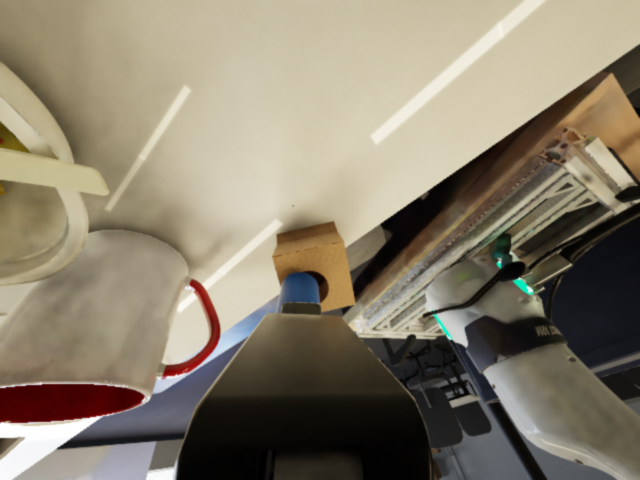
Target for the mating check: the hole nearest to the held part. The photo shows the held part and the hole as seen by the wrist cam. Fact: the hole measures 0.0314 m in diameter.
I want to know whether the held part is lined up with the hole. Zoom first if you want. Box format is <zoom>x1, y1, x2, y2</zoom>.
<zoom>260, 240, 360, 340</zoom>
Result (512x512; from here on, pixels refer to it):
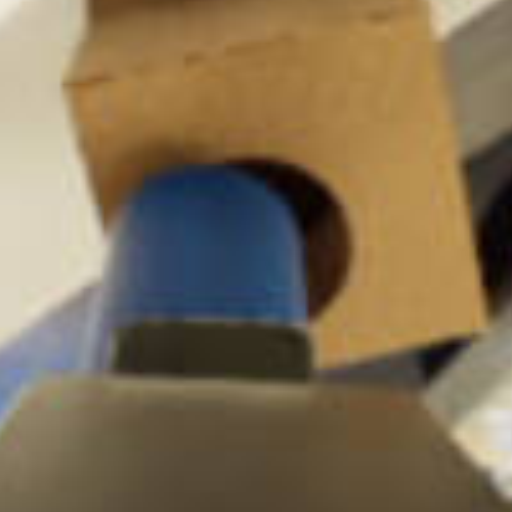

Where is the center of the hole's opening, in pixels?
(254, 250)

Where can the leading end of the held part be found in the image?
(204, 250)

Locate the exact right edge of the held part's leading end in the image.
(300, 248)

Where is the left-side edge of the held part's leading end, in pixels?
(107, 251)

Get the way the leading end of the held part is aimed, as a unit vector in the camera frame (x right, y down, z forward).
[-0.05, -0.32, 0.95]

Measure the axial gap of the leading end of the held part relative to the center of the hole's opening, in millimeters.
1.1 mm

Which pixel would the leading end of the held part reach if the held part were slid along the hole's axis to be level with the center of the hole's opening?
(204, 247)

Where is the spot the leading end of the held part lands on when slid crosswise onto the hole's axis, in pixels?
(254, 253)

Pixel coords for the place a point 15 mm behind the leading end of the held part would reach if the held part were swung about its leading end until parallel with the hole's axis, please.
(202, 299)

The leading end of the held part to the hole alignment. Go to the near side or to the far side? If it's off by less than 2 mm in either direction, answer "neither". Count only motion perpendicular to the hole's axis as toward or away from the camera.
neither

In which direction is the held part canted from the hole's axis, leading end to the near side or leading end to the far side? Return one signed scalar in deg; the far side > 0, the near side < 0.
-4

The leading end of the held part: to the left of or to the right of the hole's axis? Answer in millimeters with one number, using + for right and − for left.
-7.8

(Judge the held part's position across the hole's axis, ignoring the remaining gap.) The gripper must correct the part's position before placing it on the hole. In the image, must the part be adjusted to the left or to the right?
To the right
